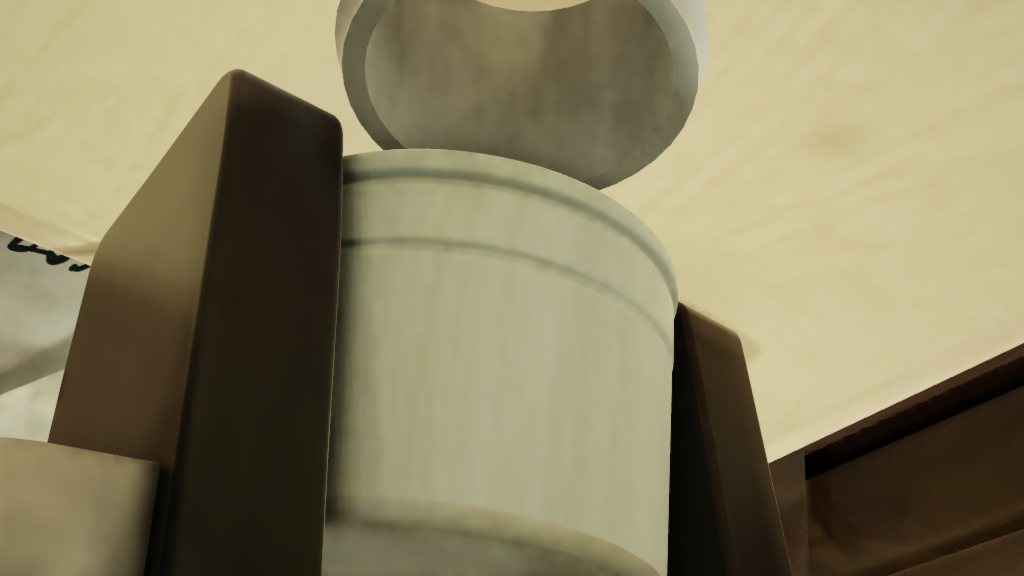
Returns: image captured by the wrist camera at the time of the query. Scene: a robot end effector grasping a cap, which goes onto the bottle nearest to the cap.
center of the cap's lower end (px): (456, 280)
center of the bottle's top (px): (519, 86)
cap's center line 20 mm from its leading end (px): (423, 548)
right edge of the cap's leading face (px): (673, 302)
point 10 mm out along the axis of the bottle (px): (513, 193)
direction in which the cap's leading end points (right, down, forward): [0.08, -0.86, 0.50]
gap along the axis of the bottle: 9.4 mm
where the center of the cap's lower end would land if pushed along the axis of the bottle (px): (465, 184)
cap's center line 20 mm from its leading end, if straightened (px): (431, 537)

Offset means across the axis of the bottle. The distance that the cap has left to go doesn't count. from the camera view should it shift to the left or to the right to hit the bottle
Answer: to the right

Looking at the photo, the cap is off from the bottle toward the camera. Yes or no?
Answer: No

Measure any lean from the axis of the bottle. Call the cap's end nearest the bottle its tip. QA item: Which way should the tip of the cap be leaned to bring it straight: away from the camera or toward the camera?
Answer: The tip should be leaned 6° away from the camera.

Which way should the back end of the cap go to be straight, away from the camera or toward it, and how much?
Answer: Toward the camera, 6 degrees.
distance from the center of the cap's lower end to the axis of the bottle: 11.4 mm
